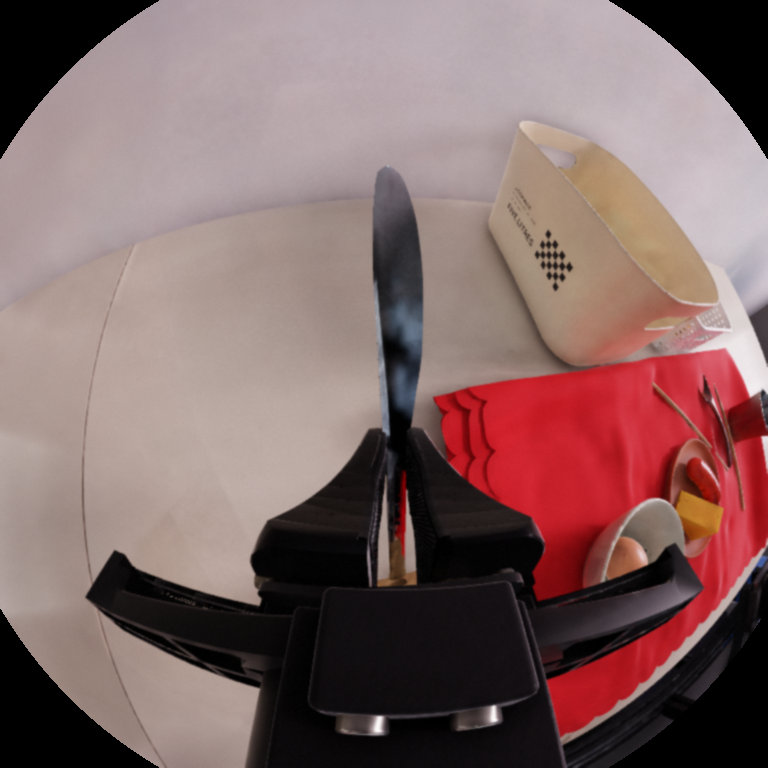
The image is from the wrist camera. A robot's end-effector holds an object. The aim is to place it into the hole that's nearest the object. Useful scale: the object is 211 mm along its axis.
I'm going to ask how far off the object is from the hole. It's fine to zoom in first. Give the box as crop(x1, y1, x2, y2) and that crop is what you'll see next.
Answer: crop(330, 490, 430, 590)
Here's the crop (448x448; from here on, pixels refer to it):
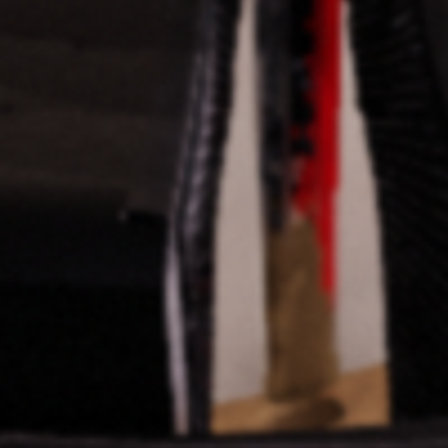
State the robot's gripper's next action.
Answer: Swing the object's back end 19° farther from the camera, pivoting on its leading end. Shift the object 1.6 mm closer to the camera. Then push it straight in.
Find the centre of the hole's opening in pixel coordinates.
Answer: (296, 417)
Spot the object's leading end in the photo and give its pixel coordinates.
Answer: (301, 391)
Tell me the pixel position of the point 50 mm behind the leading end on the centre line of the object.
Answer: (300, 199)
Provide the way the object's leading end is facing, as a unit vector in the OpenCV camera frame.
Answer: [0.03, 0.90, 0.44]
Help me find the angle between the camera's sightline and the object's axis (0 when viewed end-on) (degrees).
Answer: 28°
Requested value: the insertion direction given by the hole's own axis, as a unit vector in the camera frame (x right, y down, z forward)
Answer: [0.03, 0.99, 0.13]
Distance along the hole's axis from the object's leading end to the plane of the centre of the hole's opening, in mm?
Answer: 3.9 mm
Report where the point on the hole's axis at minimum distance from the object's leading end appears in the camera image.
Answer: (296, 399)
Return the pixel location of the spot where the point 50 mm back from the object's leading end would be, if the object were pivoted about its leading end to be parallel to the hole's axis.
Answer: (295, 111)
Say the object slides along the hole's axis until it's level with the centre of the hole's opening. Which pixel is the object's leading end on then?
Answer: (301, 410)
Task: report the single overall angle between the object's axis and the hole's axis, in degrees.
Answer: 19°
